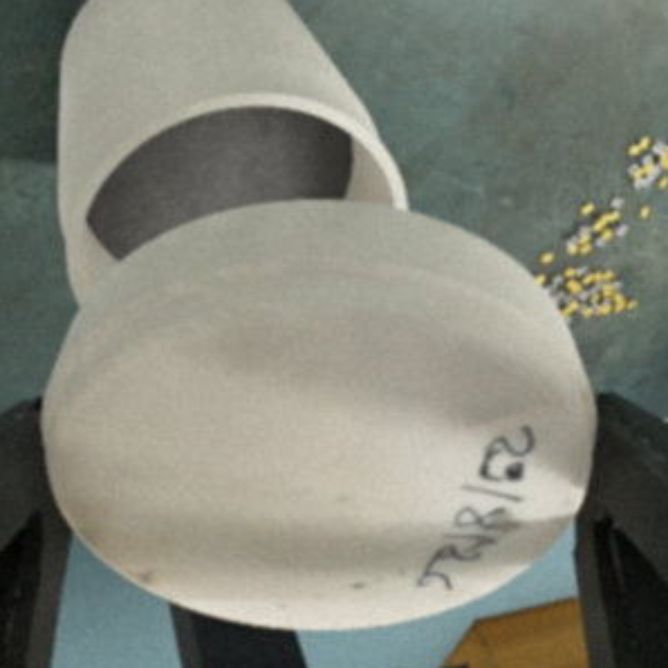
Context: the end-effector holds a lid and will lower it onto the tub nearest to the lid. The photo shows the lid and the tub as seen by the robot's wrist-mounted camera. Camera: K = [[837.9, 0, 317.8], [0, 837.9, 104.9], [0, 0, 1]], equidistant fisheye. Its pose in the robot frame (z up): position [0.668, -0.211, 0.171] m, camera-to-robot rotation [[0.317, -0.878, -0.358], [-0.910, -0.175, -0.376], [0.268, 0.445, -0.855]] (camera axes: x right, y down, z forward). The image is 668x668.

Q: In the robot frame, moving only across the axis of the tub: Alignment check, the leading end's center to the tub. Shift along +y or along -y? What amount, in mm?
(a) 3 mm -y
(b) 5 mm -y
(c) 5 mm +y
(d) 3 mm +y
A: d
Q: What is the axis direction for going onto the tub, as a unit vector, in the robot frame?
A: [0.00, 0.00, -1.00]
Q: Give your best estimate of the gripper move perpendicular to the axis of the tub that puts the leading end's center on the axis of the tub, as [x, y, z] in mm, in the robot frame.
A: [-0.9, 2.5, 0.0]
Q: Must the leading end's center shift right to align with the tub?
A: no
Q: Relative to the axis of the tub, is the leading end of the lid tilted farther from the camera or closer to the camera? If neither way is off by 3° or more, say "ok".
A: farther
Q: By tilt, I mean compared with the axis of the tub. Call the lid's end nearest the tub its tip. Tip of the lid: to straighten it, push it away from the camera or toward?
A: Toward
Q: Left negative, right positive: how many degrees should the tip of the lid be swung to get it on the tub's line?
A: -15.4°
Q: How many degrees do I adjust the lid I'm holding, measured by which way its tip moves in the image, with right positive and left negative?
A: -15.4°
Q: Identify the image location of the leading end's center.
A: (319, 408)
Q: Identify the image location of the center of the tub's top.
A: (242, 251)
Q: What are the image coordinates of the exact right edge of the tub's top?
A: (406, 194)
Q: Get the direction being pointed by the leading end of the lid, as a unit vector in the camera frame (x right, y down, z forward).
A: [0.01, -0.46, 0.89]
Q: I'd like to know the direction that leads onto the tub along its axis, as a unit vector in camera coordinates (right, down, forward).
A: [-0.27, -0.44, 0.85]
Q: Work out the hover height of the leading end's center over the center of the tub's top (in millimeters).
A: 34 mm
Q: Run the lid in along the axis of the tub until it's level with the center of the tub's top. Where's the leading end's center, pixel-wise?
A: (259, 248)
